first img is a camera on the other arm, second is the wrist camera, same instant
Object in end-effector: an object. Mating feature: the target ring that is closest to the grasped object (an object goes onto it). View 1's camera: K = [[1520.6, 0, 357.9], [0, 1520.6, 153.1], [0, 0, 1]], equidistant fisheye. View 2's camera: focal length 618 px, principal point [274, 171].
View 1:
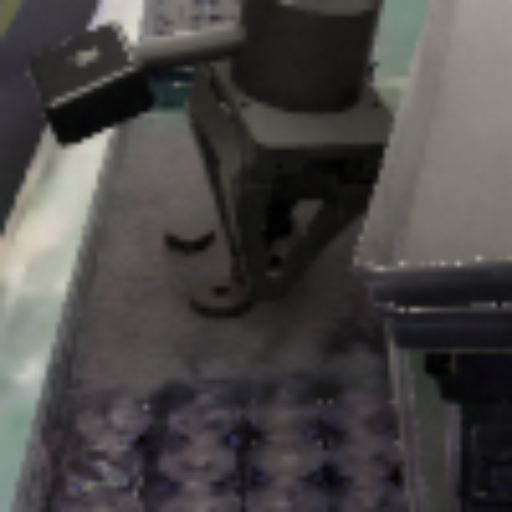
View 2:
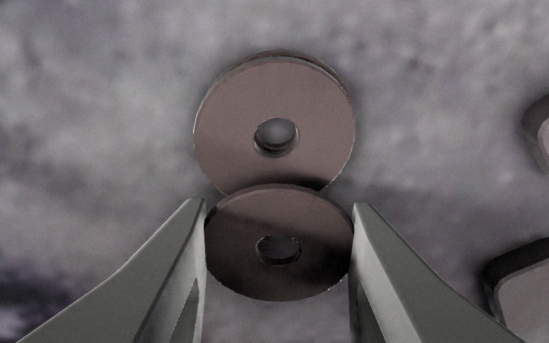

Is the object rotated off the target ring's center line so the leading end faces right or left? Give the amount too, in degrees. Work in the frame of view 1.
Left, 11°
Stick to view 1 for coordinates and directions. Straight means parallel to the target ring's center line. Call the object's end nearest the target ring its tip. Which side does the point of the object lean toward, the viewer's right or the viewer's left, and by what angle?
The viewer's left, 11°
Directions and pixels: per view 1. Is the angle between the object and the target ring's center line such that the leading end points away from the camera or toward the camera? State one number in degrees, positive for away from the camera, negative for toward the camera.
7
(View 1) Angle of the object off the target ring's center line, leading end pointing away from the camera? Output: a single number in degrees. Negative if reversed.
7
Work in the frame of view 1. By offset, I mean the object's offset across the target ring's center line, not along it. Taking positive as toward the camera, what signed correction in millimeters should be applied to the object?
+5.6 mm
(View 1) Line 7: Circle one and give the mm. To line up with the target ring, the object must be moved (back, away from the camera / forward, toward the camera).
Forward, toward the camera, 5.6 mm
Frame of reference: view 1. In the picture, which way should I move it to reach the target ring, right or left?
left
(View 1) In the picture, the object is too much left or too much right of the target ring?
Too much right
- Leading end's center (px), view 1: [262, 274]
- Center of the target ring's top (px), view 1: [221, 291]
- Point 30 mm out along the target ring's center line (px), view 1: [218, 231]
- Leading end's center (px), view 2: [278, 242]
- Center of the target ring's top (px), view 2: [276, 139]
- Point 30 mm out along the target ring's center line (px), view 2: [309, 235]
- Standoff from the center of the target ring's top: 4.6 mm
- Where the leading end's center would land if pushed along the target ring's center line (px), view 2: [274, 228]
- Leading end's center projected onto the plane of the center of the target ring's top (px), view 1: [262, 283]
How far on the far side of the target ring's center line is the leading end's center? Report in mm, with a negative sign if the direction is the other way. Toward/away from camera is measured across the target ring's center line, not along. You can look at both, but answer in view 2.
18.7
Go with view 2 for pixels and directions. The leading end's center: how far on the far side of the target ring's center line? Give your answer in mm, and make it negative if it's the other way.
18.7
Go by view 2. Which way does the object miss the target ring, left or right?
left
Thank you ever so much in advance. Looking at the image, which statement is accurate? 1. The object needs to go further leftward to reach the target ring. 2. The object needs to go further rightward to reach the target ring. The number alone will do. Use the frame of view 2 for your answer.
2
